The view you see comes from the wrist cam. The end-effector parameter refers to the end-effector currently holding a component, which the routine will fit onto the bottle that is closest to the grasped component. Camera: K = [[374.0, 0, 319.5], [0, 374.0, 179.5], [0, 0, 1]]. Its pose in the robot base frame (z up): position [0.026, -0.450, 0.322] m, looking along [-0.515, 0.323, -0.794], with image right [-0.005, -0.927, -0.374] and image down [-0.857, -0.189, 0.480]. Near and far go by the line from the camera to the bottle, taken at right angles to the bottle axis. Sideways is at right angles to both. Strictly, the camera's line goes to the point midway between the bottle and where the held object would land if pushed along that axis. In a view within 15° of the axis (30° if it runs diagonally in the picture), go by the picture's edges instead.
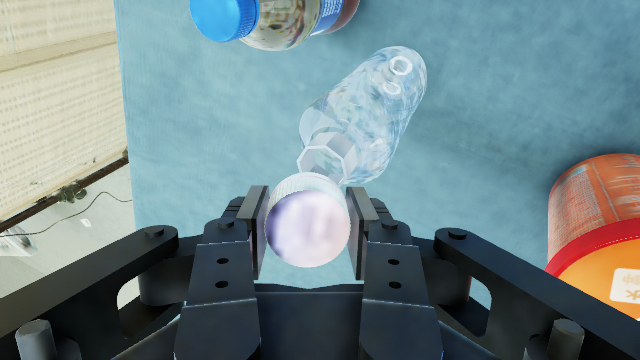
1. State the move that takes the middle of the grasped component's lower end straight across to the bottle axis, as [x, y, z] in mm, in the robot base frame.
[0.2, 7.1, 0.0]
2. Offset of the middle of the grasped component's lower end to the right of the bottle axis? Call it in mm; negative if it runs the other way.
+6
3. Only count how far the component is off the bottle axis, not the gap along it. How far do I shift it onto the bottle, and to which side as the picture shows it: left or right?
6 mm to the left
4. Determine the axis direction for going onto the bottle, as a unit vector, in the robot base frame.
[0.00, 0.00, -1.00]
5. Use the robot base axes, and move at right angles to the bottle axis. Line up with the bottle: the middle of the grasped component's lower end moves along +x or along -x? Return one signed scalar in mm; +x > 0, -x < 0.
0
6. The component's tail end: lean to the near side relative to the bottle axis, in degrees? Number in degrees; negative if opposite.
+25
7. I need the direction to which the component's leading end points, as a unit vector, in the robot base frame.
[-0.24, 0.39, -0.89]
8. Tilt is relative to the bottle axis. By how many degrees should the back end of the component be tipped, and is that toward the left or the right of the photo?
12°, toward the left.
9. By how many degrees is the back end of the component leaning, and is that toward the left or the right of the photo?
12°, toward the right.
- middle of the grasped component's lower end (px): (307,209)
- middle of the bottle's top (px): (321,169)
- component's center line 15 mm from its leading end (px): (307,224)
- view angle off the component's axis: 22 deg
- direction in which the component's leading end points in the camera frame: [-0.03, -0.30, 0.95]
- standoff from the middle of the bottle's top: 33 mm
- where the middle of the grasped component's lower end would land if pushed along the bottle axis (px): (335,172)
